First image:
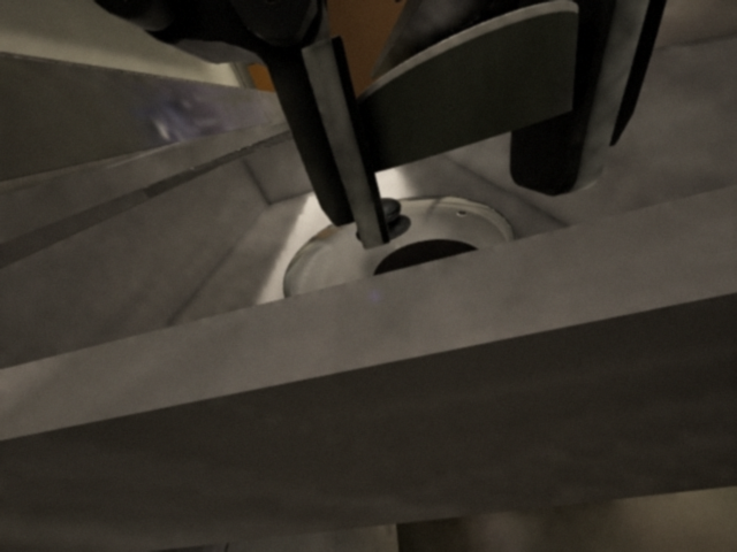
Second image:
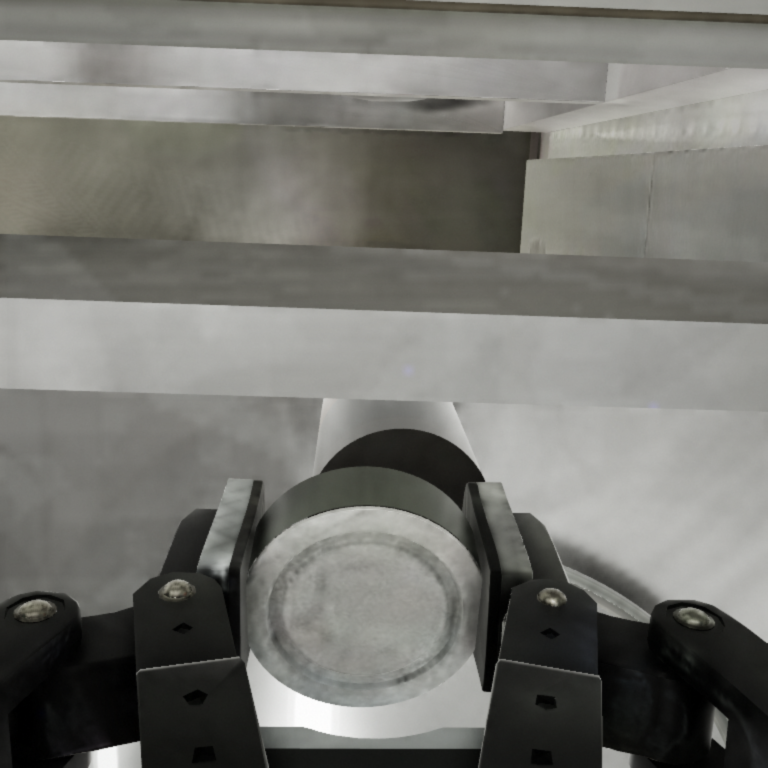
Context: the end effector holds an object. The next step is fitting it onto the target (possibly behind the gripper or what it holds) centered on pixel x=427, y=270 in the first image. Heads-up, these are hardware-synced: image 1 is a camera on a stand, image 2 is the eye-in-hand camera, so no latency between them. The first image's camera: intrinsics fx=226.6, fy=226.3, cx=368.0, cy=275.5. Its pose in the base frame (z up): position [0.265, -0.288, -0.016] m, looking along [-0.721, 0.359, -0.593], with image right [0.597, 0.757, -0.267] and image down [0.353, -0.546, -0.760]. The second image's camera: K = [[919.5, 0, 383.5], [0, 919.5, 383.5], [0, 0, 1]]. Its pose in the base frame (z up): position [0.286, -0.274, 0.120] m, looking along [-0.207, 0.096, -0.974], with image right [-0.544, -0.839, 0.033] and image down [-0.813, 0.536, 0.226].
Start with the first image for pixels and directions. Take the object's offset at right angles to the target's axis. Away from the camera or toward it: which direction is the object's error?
Toward the camera.
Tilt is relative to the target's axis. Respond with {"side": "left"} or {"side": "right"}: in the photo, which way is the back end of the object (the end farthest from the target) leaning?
{"side": "left"}
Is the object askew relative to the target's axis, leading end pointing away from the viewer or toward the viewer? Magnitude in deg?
Toward, 11.4°
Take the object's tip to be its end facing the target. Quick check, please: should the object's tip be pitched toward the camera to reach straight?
No
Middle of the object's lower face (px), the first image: x=453, y=146
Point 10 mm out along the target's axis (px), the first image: x=424, y=246
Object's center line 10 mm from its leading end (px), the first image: x=446, y=93
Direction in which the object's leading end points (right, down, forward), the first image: [0.28, 0.86, 0.41]
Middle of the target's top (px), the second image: x=400, y=517
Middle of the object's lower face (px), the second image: x=363, y=566
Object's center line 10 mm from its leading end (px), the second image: x=364, y=602
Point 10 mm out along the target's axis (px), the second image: x=402, y=535
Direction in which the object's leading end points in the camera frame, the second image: [-0.04, -0.42, 0.91]
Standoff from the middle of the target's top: 38 mm
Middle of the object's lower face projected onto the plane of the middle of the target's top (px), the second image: x=361, y=492
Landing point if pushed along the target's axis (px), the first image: x=458, y=273
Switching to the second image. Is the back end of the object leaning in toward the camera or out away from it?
away
